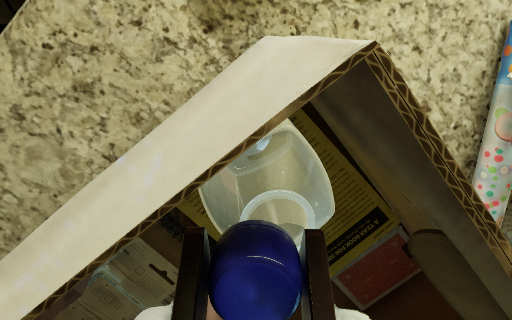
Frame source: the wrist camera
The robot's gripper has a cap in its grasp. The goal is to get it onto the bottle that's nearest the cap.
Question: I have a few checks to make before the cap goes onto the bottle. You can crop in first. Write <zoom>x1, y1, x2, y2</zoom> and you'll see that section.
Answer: <zoom>170, 130, 360, 320</zoom>
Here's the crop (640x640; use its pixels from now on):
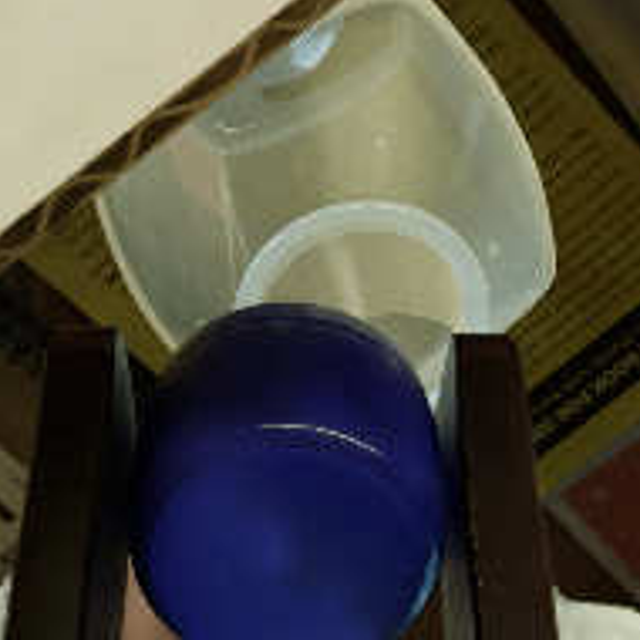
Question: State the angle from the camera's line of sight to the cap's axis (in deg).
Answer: 34.7°
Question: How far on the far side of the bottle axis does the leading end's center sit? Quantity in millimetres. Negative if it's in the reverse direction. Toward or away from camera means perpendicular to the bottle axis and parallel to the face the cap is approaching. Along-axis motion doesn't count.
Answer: -5.2
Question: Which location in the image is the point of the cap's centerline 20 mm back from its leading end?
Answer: [287, 547]
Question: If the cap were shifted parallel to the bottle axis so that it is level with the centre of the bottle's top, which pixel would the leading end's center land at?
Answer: [283, 389]
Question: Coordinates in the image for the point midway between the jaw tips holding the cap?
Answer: [291, 369]
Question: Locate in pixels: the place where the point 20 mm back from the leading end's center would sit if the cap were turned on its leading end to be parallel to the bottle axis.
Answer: [311, 545]
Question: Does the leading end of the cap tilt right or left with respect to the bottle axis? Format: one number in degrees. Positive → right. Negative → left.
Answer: 6.3
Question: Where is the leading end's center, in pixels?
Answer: [288, 420]
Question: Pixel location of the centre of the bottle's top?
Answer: [388, 403]
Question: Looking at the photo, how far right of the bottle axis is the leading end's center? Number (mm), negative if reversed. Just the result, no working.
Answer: -11.1
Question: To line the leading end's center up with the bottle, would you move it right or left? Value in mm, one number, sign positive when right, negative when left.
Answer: 11.1
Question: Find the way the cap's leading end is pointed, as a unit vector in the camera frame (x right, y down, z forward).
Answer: [0.01, -0.35, 0.94]
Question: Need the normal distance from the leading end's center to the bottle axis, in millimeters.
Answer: 12.3 mm
